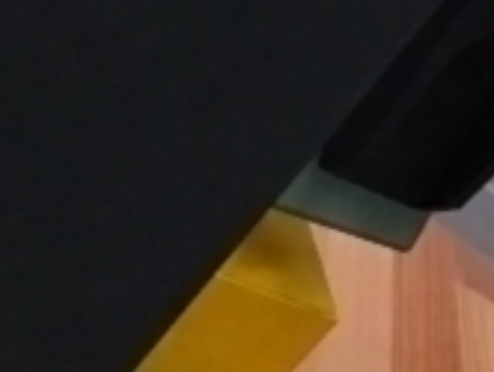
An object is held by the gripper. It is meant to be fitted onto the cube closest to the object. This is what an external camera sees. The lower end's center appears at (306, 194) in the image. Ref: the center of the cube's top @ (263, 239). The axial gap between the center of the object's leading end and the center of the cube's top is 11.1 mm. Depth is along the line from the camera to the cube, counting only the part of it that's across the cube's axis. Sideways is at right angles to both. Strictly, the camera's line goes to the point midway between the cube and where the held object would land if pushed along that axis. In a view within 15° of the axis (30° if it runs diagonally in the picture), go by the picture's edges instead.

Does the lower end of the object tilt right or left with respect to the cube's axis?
Right
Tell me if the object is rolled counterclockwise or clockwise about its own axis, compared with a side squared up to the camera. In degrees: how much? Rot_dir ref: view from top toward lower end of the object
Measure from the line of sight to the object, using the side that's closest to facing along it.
Counterclockwise, 28.1°
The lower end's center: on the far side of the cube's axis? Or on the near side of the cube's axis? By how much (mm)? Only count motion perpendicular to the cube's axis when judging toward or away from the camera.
Far side, 2 mm
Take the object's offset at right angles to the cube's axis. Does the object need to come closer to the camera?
Yes.
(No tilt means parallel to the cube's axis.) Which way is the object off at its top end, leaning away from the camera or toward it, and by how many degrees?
Away from the camera, 8.7°
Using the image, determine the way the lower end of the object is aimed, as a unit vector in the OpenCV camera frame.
[-0.42, 0.84, 0.34]
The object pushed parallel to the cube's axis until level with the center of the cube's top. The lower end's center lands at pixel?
(268, 237)
